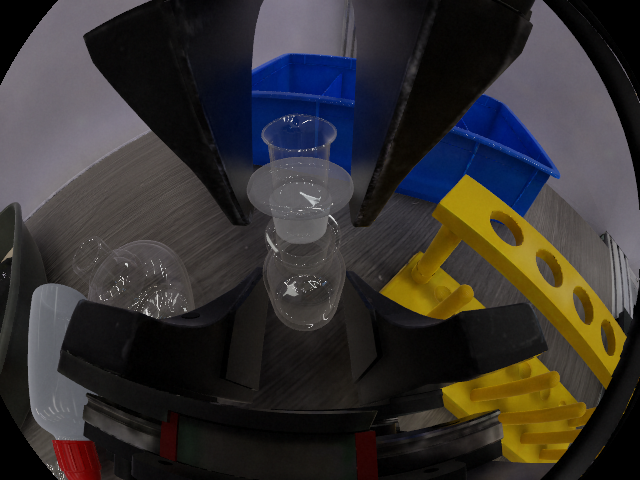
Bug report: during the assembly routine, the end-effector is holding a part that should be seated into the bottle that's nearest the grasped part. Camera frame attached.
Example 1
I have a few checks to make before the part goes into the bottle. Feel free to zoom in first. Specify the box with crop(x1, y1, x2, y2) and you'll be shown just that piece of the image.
crop(220, 130, 360, 270)
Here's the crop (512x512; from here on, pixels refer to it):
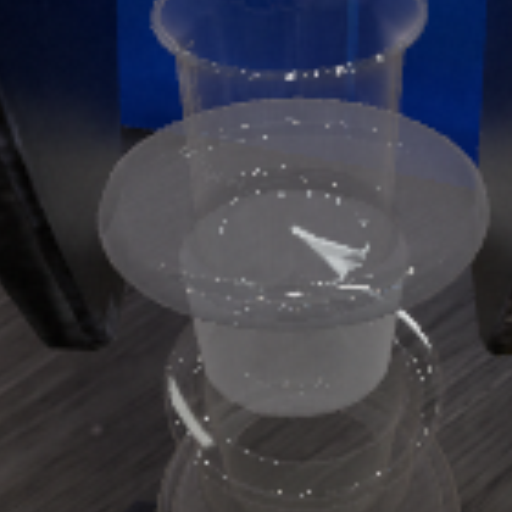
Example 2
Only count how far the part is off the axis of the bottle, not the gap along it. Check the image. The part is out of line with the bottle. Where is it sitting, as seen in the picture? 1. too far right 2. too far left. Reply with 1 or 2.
2
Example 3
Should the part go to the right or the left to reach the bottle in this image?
The right
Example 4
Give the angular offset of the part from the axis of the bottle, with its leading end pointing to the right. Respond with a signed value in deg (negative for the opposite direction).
0
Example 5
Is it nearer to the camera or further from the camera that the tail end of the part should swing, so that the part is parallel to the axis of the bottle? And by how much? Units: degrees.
Nearer, 9 degrees
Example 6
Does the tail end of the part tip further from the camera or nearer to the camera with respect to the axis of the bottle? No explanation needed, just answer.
Further
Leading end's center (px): (296, 350)
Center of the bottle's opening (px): (302, 374)
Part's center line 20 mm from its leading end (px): (293, 199)
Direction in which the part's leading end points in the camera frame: [-0.03, 0.71, 0.70]
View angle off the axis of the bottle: 38 degrees
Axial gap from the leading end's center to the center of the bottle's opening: 4.0 mm
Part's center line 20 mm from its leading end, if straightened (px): (291, 218)
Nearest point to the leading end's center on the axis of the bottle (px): (302, 353)
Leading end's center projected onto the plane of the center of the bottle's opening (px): (296, 371)
